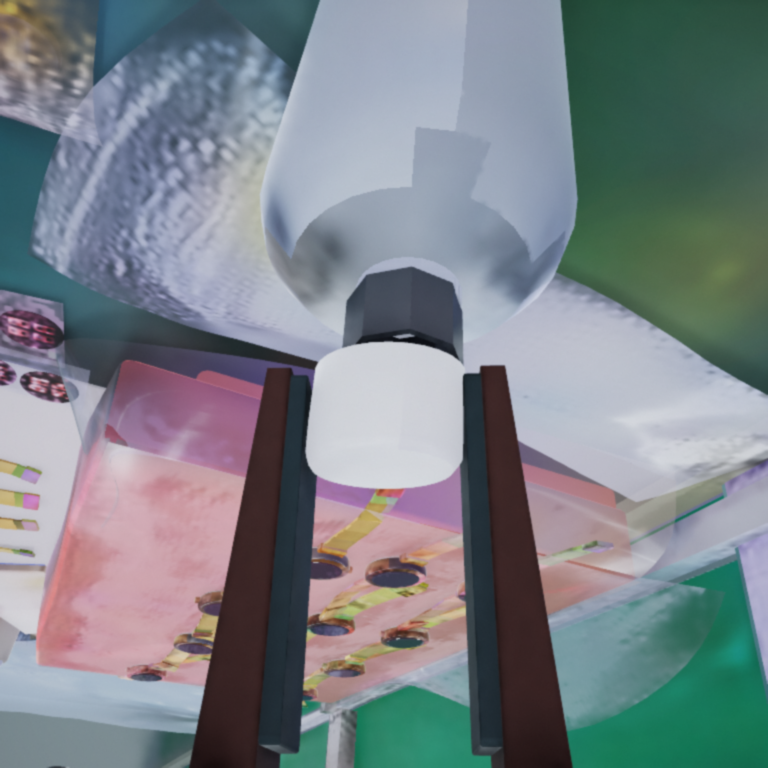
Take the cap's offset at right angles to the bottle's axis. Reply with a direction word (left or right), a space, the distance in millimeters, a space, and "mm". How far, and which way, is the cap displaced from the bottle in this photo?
left 2.4 mm
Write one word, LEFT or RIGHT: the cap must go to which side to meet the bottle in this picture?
RIGHT
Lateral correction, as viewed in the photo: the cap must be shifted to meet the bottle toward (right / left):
Right
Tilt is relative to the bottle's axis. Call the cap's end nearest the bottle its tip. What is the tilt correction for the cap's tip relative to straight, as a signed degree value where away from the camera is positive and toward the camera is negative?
+11°
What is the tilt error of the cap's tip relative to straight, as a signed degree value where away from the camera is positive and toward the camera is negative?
-11°
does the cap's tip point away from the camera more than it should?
no
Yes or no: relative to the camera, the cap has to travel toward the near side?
No
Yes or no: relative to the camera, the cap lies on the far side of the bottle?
No
